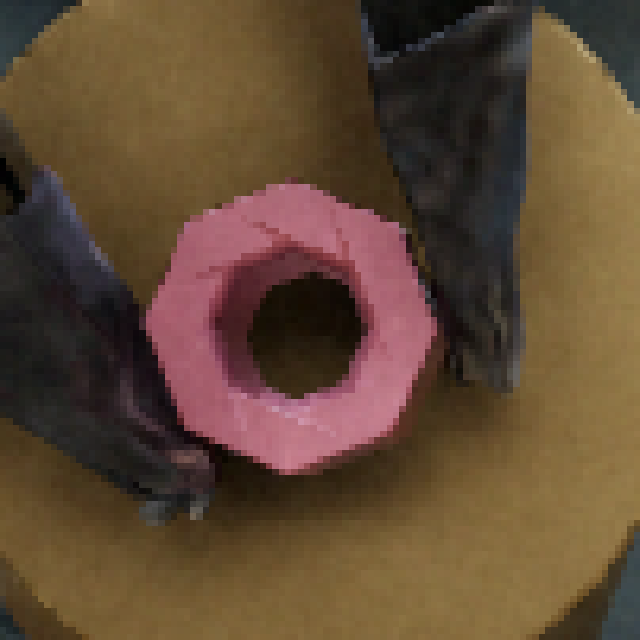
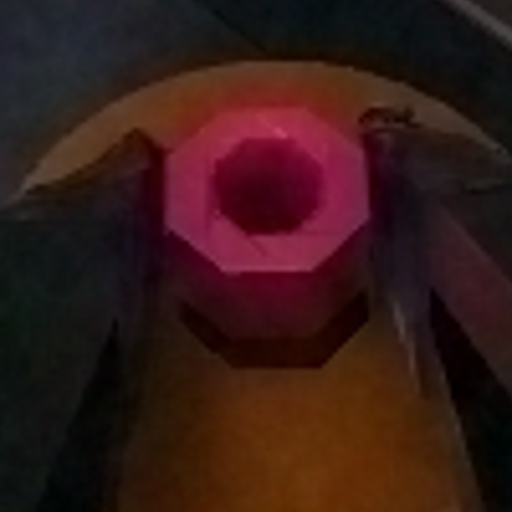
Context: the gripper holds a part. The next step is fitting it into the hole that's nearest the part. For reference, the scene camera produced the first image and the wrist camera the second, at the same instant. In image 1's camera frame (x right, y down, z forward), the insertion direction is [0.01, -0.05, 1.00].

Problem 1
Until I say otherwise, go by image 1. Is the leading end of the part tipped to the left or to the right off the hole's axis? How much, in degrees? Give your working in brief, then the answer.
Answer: Leading end at [315, 339]
10 mm back along its center line: [296, 330]
If it were straight, that would be at [296, 330]
The difference has a component of 0.3 px to the right
At about 13.38 px/mm, that's 0.3 / 13.38 = 0.0 mm
Its back end leans asin(0.0 / 10) = 0° that way
=> 0°

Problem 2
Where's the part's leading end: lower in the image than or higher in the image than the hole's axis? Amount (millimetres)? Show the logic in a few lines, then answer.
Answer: Leading end at [315, 339], hole at [306, 323]
Gap along the axis ≈ 2.4 mm
Pushed straight in, it lands at [319, 342]
Its miss has a component of 18.6 px toward the bottom of the picture
Scale that way ≈ 12.33 px/mm
Offset = 18.6 / 12.33 = 1.5 mm
=> 1.5 mm lower
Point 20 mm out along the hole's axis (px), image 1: [264, 300]
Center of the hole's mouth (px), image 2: [274, 283]
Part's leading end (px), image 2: [269, 257]
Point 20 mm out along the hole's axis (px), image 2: [271, 173]
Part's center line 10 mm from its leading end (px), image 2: [267, 203]
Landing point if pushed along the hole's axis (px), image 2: [269, 269]
